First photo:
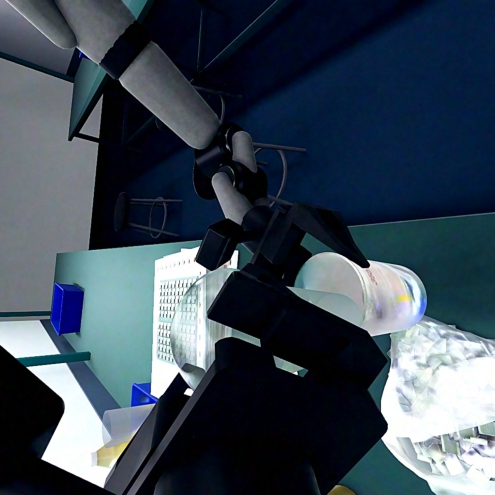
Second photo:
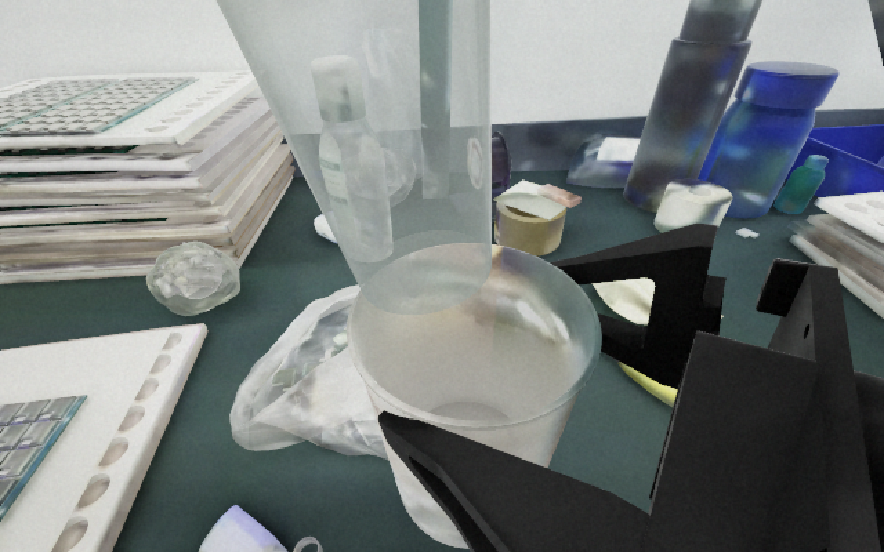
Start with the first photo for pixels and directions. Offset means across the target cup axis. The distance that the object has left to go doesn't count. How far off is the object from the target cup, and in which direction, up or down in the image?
22.9 mm down
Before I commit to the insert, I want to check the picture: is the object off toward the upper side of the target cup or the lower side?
It's off toward the lower side in the picture.
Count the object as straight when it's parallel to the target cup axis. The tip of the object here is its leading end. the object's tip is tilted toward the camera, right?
no
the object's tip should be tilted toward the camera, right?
yes
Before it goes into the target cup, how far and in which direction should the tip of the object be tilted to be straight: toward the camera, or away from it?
7° toward the camera
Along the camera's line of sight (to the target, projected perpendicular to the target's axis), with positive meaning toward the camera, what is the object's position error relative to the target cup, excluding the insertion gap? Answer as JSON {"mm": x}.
{"mm": 14.0}
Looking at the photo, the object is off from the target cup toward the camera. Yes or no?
Yes
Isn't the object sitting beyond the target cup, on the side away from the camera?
No
